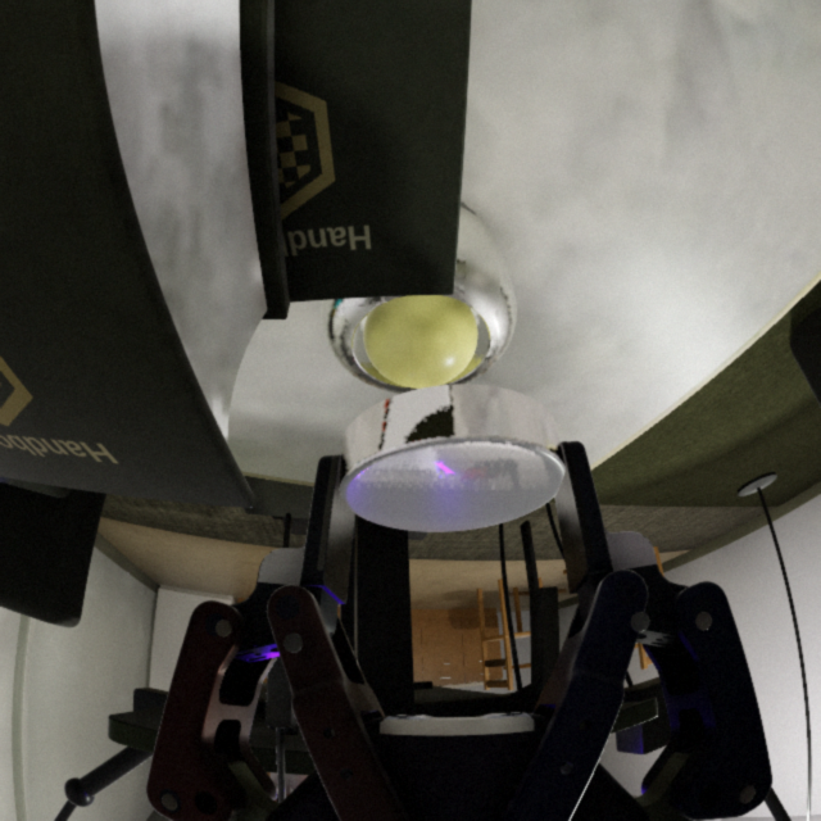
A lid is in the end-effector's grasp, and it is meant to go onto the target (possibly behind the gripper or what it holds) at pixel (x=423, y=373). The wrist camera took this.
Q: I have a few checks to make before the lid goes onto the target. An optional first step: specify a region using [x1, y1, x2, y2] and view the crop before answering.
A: [250, 280, 560, 590]
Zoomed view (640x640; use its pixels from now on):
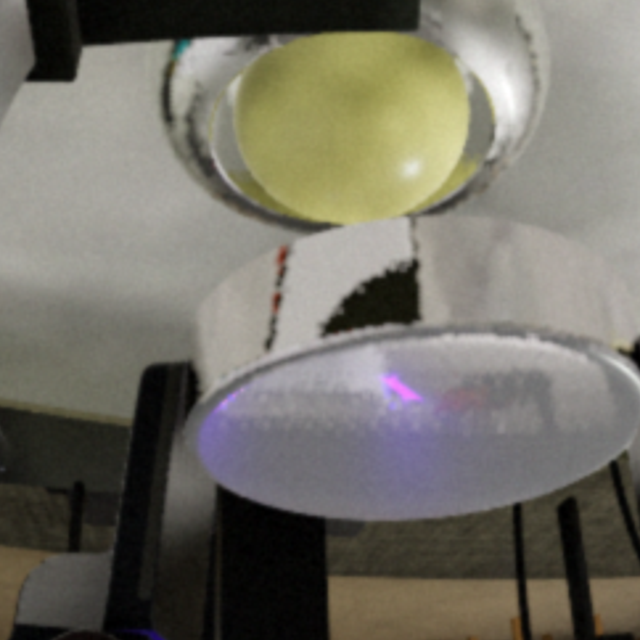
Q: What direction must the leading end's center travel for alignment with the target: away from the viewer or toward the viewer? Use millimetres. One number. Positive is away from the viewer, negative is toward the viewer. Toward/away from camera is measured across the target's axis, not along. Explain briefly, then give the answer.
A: Leading end at (412, 353), target at (357, 194)
Gap along the axis ≈ 32.2 mm
Pushed straight on, it lands at (394, 180)
Its miss has a component of 10.3 px toward the viewer
Scale that way ≈ 3.87 px/mm
Offset = 10.3 / 3.87 = 2.7 mm
So: 2.7
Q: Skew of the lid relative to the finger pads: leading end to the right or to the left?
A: left
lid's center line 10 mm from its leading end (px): (418, 416)
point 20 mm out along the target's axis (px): (364, 295)
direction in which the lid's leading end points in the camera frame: [-0.03, -0.82, 0.57]
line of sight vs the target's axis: 51°
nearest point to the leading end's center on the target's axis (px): (369, 365)
